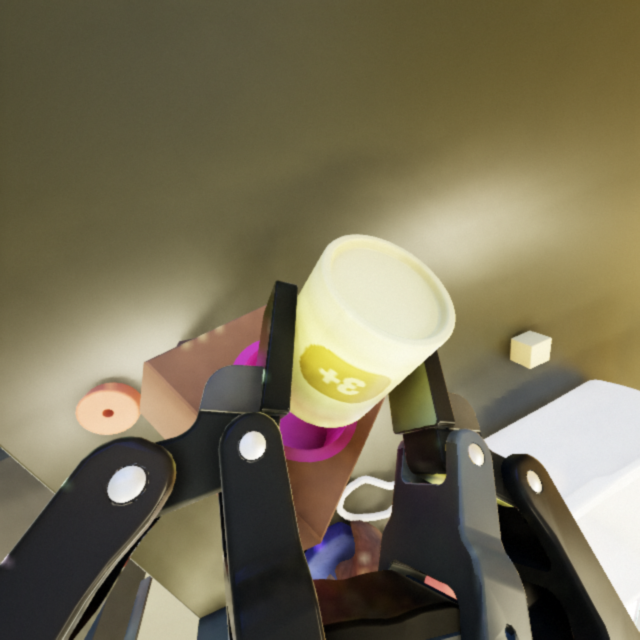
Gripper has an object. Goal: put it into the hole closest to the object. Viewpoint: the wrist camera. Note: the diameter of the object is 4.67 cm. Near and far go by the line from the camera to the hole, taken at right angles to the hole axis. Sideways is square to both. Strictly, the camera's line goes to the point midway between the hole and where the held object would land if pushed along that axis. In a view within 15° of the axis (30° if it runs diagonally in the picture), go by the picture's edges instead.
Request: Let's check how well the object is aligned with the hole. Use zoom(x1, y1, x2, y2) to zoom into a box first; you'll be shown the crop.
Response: zoom(160, 220, 470, 530)
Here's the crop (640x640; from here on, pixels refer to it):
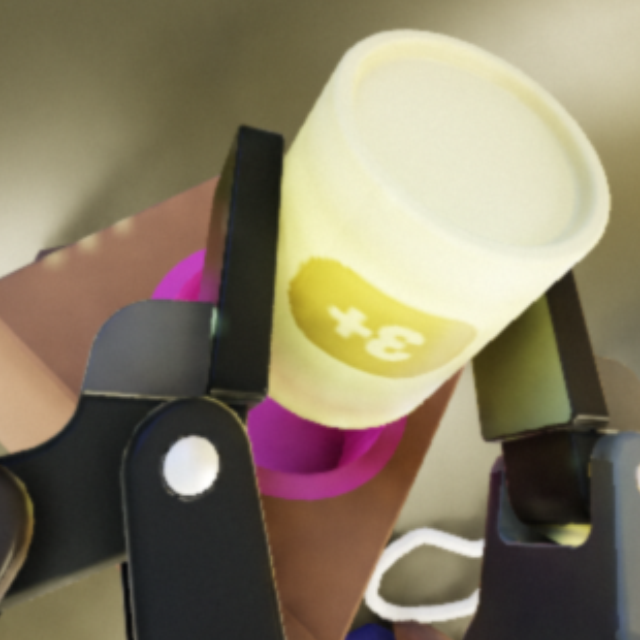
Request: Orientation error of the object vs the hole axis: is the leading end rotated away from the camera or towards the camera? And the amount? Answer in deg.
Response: Away, 14 degrees
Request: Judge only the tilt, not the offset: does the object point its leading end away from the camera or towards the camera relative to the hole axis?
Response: Away
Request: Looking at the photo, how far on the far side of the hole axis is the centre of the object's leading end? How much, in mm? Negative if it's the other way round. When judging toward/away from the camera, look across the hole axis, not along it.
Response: 2.5
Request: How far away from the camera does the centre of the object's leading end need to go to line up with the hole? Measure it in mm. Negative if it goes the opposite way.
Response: -2.5
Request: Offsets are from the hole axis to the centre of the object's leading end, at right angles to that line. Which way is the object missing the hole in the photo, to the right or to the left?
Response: It's missing it to the right.
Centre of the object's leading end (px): (341, 301)
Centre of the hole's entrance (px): (287, 347)
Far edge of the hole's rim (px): (336, 284)
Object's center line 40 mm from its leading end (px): (443, 173)
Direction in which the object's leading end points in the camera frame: [-0.33, 0.57, 0.75]
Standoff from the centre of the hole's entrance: 17.2 mm
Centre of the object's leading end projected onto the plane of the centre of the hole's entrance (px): (304, 349)
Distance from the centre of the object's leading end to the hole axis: 4.0 mm
